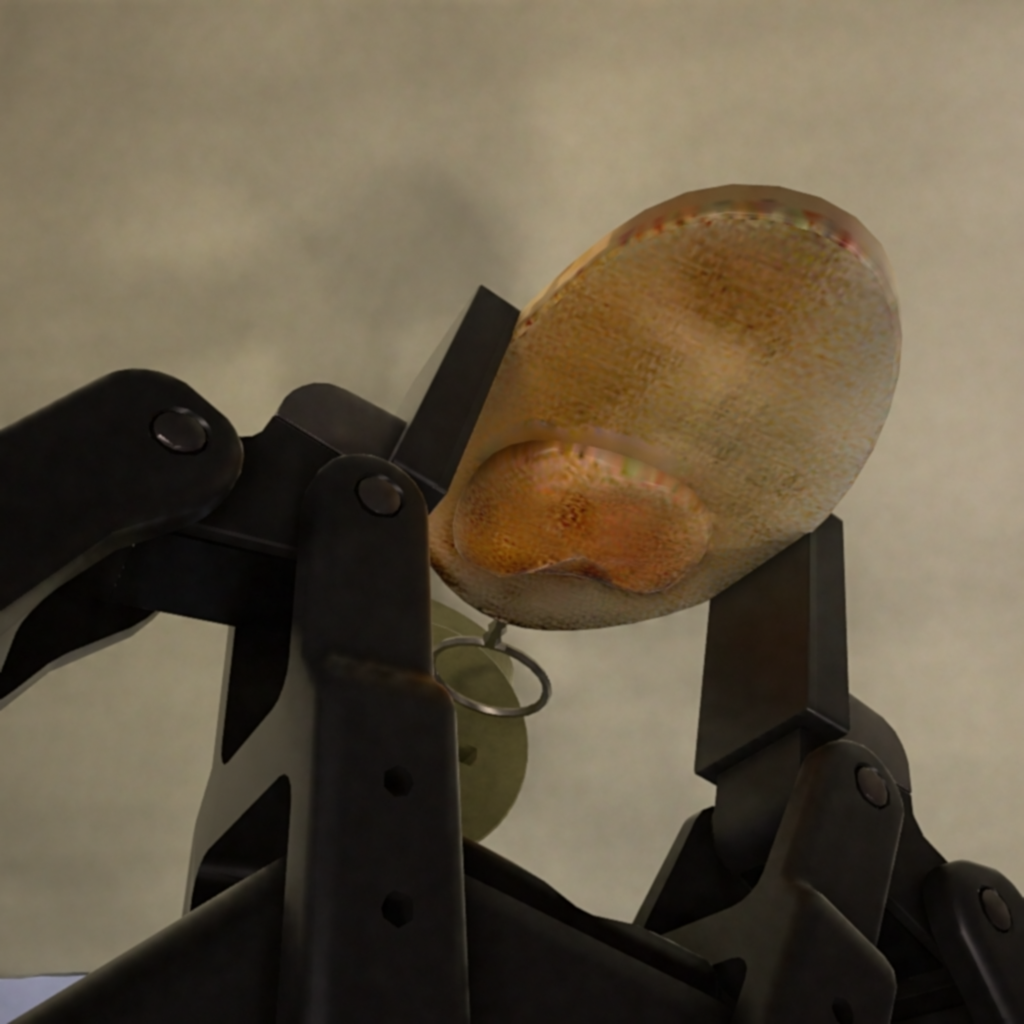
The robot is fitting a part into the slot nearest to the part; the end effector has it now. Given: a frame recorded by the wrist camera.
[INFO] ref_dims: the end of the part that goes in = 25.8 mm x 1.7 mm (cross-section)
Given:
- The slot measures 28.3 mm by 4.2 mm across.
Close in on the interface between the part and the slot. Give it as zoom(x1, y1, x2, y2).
zoom(310, 460, 740, 890)
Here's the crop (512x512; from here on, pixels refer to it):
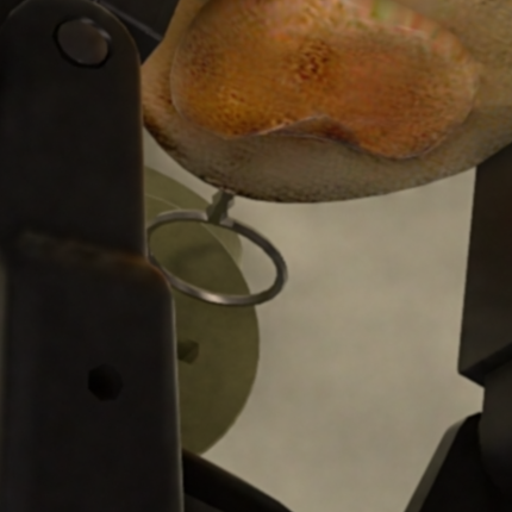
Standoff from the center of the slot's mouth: 2.8 mm
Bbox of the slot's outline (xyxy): [45, 276, 202, 366]

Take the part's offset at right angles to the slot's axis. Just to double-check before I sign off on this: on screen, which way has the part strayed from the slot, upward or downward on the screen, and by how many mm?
Upward, 6.0 mm

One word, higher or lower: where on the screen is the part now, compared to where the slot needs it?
higher
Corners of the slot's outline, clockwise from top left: (54, 276), (202, 345), (194, 366), (45, 297)
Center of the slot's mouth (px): (124, 321)

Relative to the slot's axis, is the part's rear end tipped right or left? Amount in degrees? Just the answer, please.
3.0° right

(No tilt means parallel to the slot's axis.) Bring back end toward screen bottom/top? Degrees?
Toward screen bottom, 2.7°

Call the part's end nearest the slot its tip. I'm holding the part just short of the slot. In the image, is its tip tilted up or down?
Down
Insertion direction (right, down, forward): [-0.37, 0.51, 0.77]
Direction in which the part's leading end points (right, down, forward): [-0.42, 0.54, 0.73]
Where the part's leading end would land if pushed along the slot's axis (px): (177, 296)
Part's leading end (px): (182, 290)
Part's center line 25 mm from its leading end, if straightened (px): (235, 233)
